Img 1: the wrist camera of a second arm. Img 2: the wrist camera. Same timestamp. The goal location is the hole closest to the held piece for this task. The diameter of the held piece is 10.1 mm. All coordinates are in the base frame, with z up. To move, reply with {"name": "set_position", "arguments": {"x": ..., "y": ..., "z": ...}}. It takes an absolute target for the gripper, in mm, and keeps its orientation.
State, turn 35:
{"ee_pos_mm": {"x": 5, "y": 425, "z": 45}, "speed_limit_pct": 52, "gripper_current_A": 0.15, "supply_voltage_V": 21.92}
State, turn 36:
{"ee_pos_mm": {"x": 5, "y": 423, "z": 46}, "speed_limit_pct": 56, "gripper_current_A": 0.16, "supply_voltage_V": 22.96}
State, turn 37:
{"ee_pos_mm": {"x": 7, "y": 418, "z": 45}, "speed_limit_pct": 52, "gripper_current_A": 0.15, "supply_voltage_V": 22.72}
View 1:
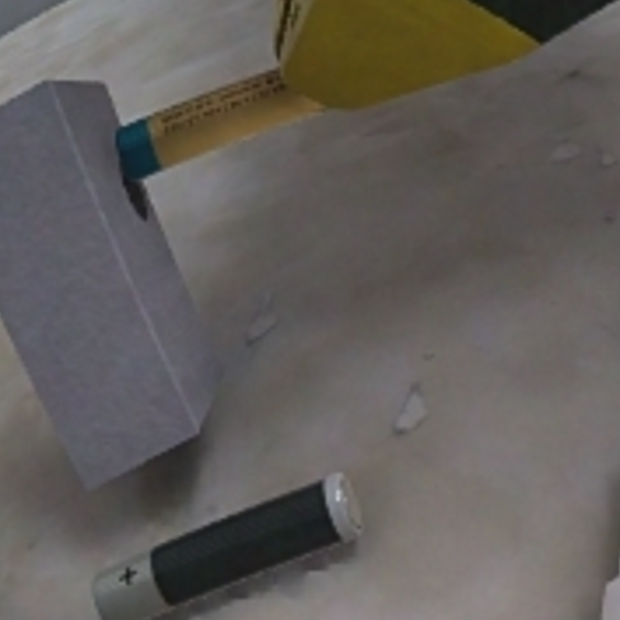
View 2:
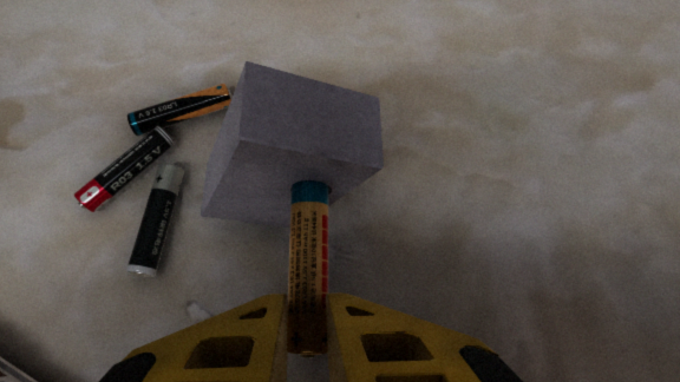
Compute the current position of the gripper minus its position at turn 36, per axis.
{"x": 2, "y": -5, "z": -1}
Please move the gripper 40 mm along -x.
{"name": "set_position", "arguments": {"x": -33, "y": 418, "z": 45}}
